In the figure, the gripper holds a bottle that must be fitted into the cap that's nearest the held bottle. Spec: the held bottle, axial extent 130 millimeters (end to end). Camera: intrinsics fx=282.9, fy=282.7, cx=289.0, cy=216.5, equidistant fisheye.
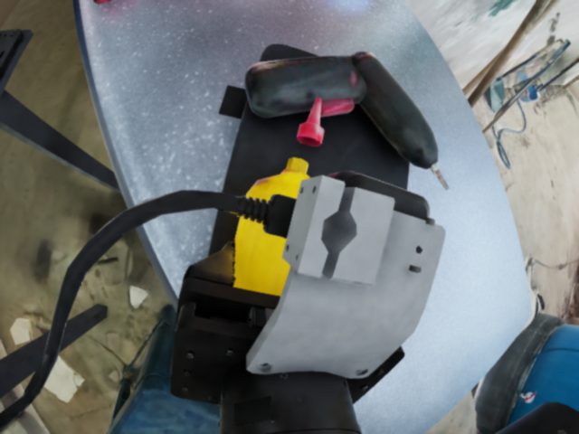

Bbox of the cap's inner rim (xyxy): [298, 136, 319, 145]
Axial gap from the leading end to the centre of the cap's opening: 19.3 mm
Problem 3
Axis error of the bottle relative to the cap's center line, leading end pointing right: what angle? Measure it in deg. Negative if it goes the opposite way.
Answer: -0.6
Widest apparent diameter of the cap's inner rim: 22 px
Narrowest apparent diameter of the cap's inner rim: 7 px
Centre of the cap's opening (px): (308,141)
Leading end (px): (298,162)
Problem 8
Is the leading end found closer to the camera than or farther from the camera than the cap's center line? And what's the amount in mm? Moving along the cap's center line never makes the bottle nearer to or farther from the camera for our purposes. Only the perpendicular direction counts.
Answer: Can't tell exactly from this view: probably between 13.0 mm closer and 2.0 mm closer. A closer look or another angle would help.
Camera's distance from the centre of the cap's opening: 21.8 cm
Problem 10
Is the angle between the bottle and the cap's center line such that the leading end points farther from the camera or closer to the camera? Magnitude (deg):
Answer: Farther, 8.4°
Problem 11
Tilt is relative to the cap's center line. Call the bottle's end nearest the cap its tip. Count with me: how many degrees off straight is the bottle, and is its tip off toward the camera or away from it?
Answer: 8.4 degrees, away from the camera.
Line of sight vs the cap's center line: 70.8°
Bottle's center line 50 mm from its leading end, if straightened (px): (280,228)
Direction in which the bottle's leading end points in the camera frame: [0.24, -0.95, 0.20]
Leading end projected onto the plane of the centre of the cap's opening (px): (304,138)
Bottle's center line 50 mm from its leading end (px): (281,227)
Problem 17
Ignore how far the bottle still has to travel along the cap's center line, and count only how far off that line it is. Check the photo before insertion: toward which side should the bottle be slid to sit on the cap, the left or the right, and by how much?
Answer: The right, 3.4 mm
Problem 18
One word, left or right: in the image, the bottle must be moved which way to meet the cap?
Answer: right
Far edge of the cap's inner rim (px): (307,144)
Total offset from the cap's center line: 5.4 mm
